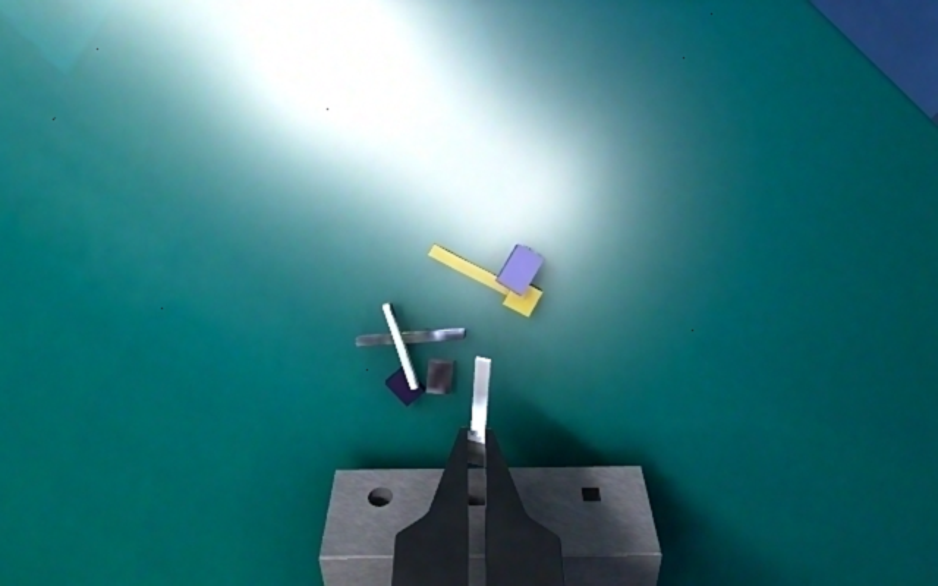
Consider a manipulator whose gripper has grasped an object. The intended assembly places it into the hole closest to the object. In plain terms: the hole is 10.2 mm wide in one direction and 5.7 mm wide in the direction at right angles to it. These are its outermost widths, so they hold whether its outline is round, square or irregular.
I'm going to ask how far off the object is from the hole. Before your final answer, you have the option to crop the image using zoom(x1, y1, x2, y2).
zoom(380, 330, 570, 520)
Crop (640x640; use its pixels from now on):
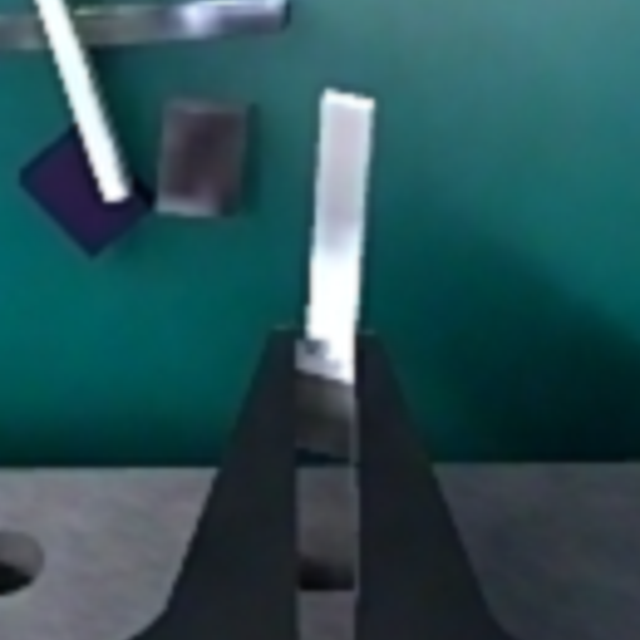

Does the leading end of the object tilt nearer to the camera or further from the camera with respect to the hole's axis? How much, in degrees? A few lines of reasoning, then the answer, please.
If it were straight, the object would be seen about 43° from end-on
It's seen about 43° from end-on
Its back end leans 43 - 43 = 0°
Answer: 0°

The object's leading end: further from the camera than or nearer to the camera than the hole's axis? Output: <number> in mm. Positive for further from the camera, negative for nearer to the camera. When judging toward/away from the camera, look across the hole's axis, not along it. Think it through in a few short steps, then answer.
Leading end at (322, 438), hole at (355, 557)
Gap along the axis ≈ 12.0 mm
Pushed straight in, it lands at (326, 561)
Its miss has a component of 3.6 px nearer to the camera
Scale that way ≈ 11.64 px/mm
Offset = 3.6 / 11.64 = 0.3 mm
Answer: -0.3

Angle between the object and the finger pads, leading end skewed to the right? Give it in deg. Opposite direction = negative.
-3

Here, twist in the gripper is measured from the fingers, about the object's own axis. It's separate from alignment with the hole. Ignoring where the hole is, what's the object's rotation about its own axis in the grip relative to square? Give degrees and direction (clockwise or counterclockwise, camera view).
16° clockwise

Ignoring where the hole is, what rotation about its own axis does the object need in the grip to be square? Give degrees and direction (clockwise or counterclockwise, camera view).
16° counterclockwise

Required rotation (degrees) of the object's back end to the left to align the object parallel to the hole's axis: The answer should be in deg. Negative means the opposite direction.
4

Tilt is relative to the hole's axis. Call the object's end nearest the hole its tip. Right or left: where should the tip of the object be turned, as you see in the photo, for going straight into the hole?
right

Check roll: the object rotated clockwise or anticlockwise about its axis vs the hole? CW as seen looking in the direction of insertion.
clockwise

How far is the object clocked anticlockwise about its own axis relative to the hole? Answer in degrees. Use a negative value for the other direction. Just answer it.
-16

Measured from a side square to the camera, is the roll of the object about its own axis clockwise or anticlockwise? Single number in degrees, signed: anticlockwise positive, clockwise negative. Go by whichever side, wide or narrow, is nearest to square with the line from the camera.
-13

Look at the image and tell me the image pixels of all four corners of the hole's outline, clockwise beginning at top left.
(281, 526), (429, 524), (432, 590), (280, 592)

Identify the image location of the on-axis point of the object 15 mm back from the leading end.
(334, 269)

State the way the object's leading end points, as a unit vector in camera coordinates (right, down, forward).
[-0.04, 0.82, 0.58]
